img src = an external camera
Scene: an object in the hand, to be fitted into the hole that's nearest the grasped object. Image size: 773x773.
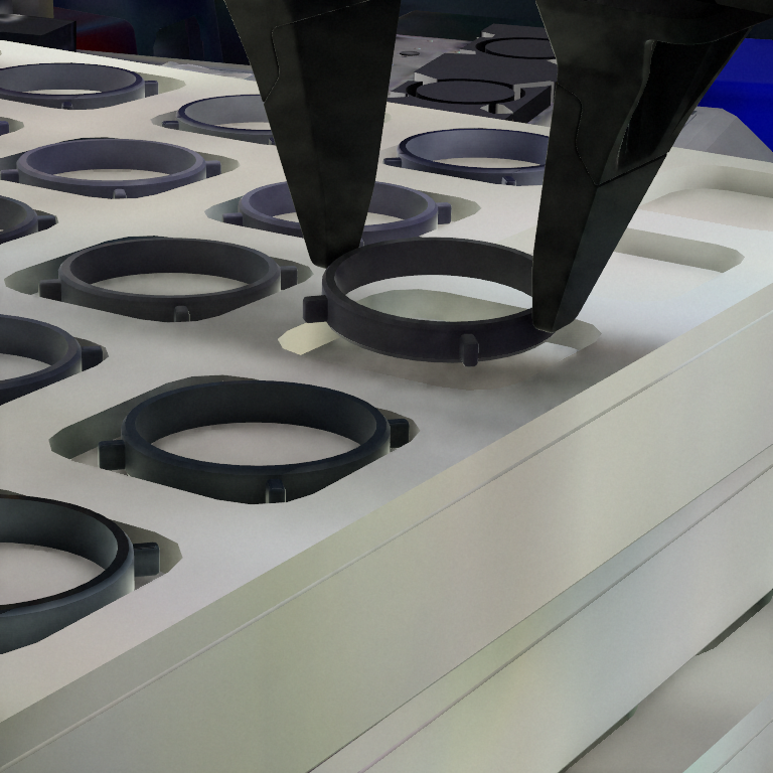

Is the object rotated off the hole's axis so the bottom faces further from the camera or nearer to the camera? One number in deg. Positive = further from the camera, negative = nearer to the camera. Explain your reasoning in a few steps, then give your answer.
Bottom at (441, 315)
10 mm back along its center line: (443, 267)
If it were straight, that would be at (443, 265)
The difference has a component of 1.4 px nearer to the camera
At about 1.47 px/mm, that's 1.4 / 1.47 = 1.0 mm
Its tail end leans asin(1.0 / 10) = 6° that way, so its bottom points further from the camera
Answer: +6
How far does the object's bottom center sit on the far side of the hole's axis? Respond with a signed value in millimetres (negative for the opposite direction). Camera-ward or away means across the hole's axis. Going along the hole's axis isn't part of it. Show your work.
Bottom at (441, 315), hole at (441, 337)
Gap along the axis ≈ 5.5 mm
Pushed straight in, it lands at (440, 342)
Its miss has a component of 5.3 px nearer to the camera
Scale that way ≈ 1.6 px/mm
Offset = 5.3 / 1.6 = 3.3 mm
Answer: -3.3
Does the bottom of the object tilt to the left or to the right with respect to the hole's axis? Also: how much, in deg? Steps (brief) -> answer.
Bottom at (441, 315)
10 mm back along its center line: (443, 267)
If it were straight, that would be at (443, 265)
The difference has a component of 0.5 px to the right
At about 5.24 px/mm, that's 0.5 / 5.24 = 0.1 mm
Its tail end leans asin(0.1 / 10) = 1° that way, so its bottom points to the left
Answer: left, 1°
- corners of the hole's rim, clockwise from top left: (252, 346), (399, 282), (623, 328), (490, 400)
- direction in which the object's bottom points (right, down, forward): [-0.03, 0.91, 0.41]
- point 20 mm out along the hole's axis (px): (444, 238)
